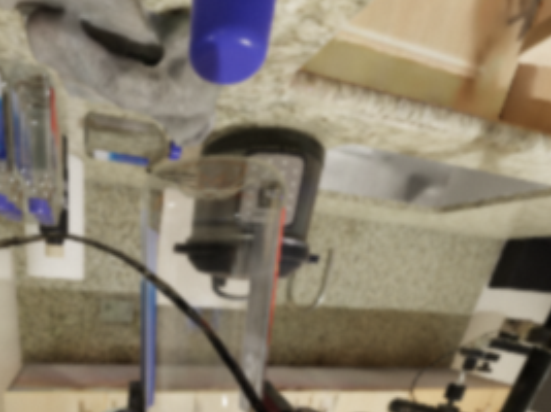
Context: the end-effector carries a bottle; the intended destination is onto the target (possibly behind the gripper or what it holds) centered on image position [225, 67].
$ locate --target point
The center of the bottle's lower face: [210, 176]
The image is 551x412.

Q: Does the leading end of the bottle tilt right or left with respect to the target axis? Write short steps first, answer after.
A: Leading end at [210, 176]
50 mm back along its center line: [204, 292]
If it were straight, that would be at [197, 292]
The difference has a component of 7.0 px right
At about 2.02 px/mm, that's 7.0 / 2.02 = 3.5 mm
Its tail end leans asin(3.5 / 50) = 4° that way, so its leading end points left
Final answer: left
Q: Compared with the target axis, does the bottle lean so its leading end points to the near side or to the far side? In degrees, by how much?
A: 3° to the far side
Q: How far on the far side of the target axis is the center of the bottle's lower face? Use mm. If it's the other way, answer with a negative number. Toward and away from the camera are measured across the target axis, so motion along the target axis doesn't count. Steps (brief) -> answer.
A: Leading end at [210, 176], target at [225, 67]
Gap along the axis ≈ 36.2 mm
Pushed straight on, it lands at [222, 74]
Its miss has a component of 6.5 px to the far side
Scale that way ≈ 1.56 px/mm
Offset = 6.5 / 1.56 = 4.2 mm
Final answer: +4.2
